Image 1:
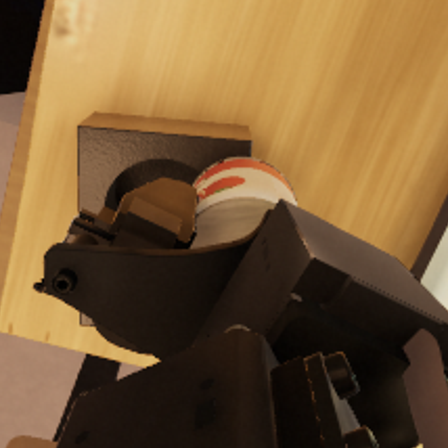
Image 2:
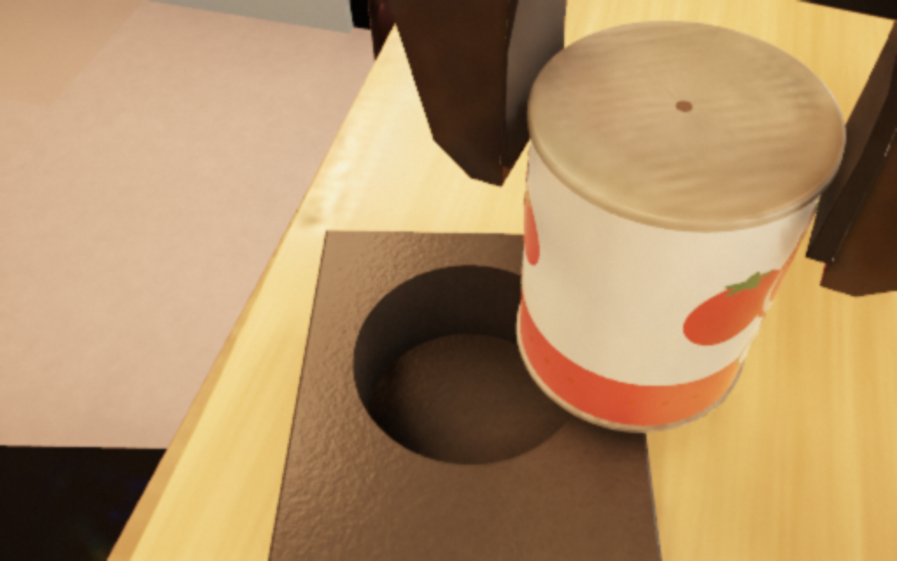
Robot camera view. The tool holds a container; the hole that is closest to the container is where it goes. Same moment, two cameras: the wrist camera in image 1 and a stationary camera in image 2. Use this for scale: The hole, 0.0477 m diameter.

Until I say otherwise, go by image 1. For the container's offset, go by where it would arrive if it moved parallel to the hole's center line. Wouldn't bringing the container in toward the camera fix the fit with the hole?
No
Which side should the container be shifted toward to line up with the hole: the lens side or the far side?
the far side
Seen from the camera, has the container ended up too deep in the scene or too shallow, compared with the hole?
Too shallow
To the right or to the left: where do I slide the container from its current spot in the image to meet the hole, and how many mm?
To the left, 32.5 mm
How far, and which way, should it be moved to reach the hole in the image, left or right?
32.5 mm left
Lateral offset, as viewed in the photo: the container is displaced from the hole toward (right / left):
Right
